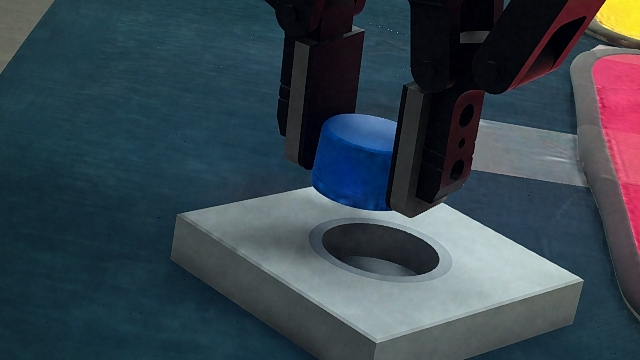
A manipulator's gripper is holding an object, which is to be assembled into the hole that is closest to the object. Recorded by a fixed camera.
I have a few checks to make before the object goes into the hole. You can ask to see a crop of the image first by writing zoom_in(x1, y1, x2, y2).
zoom_in(240, 80, 520, 360)
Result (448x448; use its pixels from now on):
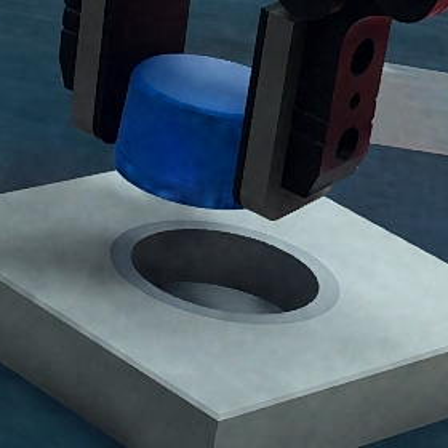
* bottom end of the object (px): [197, 176]
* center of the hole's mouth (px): [224, 270]
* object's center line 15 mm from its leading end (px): [213, 96]
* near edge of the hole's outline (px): [217, 310]
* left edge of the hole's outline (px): [130, 251]
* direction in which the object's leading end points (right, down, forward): [-0.18, 0.91, 0.37]
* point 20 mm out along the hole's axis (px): [246, 163]

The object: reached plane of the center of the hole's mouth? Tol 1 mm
no
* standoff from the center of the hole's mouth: 12.4 mm

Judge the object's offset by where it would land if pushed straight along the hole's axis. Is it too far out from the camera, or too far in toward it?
Too far out from the camera, 8.9 mm.

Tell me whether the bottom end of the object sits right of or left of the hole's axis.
left

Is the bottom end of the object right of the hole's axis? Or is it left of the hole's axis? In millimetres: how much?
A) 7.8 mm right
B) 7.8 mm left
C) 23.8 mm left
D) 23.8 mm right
B
